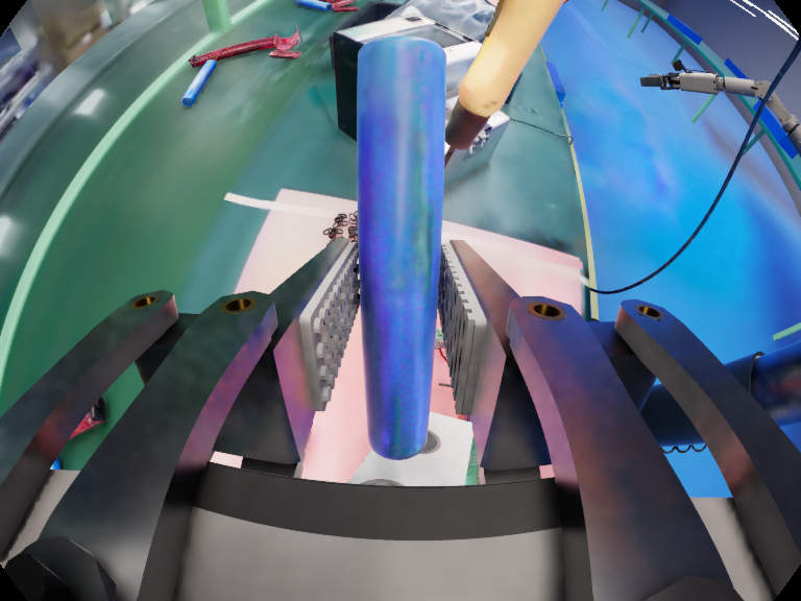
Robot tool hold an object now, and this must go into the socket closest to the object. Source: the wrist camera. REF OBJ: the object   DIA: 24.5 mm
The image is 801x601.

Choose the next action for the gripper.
Tilt the object's back end 7.9° right and 14.6° away from the camera, pivoting on its leading end. Move the object 1 mm right and 3 mm toward the camera. Then push it straight in.
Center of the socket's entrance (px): x=385, y=500
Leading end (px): x=397, y=440
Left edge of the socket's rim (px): x=357, y=493
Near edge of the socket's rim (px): x=380, y=520
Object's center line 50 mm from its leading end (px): x=398, y=340
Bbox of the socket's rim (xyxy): [357, 482, 413, 521]
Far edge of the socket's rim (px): x=389, y=483
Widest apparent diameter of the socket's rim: 57 px
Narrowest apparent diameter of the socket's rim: 38 px
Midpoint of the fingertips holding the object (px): x=399, y=276
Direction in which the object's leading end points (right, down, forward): [-0.01, 0.92, 0.40]
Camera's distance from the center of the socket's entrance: 16.3 cm
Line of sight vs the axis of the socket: 45.4°
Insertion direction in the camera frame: [-0.18, 0.97, 0.18]
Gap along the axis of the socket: 34 mm
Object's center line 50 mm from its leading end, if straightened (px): x=421, y=329
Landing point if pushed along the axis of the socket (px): x=384, y=495
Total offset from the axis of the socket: 3 mm
